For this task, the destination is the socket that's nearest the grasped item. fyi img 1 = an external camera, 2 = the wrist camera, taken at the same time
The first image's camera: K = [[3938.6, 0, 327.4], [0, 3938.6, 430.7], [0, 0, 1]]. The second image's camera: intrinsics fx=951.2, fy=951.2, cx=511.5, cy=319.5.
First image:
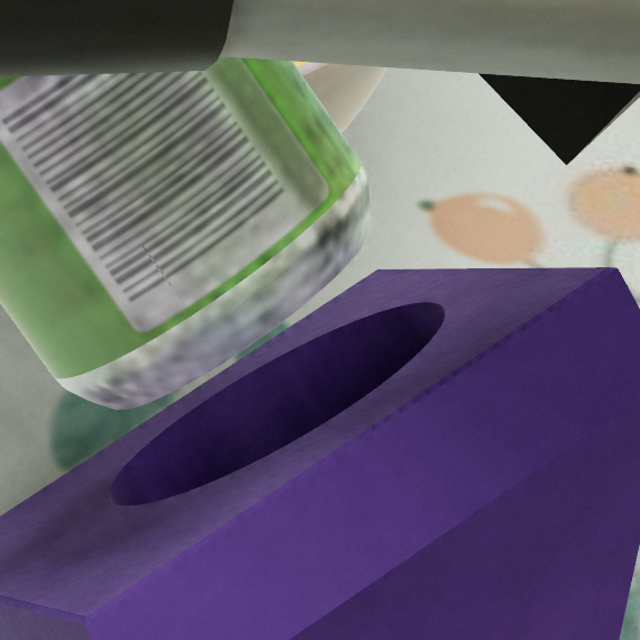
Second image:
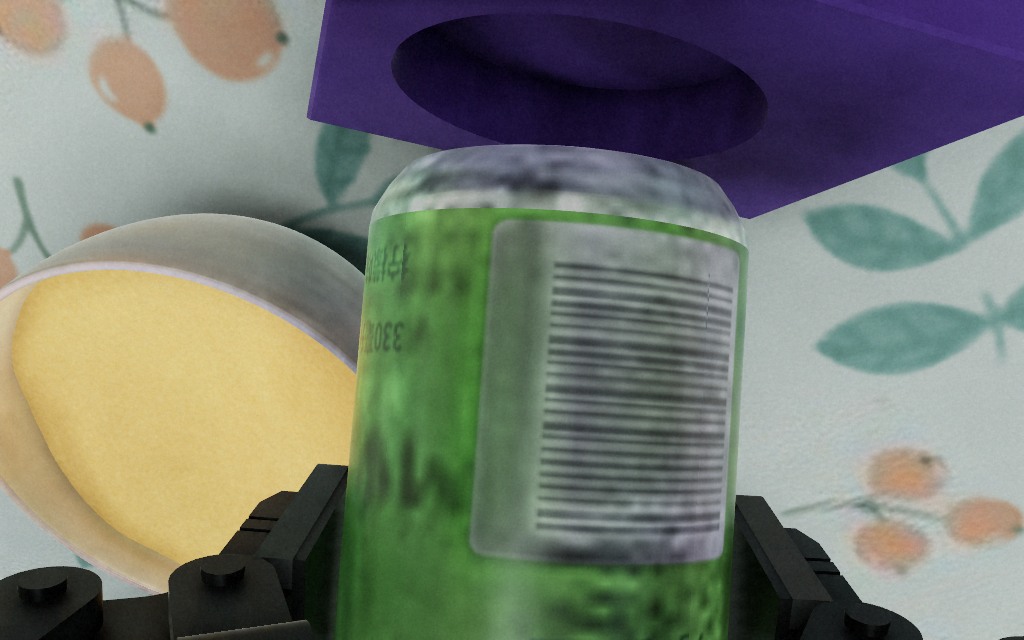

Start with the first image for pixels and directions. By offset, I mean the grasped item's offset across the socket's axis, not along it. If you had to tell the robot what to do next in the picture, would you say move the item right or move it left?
I'd say move it left.

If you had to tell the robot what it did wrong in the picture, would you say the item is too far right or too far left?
I'd say it's too far right.

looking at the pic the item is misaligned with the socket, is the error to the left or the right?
to the right

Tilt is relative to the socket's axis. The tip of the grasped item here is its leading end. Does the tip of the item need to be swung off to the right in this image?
No.

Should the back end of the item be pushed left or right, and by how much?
Right, 5°

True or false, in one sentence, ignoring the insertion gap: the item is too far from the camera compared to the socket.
False, it is not too far from the camera.

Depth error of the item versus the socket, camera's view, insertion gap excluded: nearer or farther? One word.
nearer

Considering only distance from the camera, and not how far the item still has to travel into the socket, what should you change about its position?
Move it farther from the camera
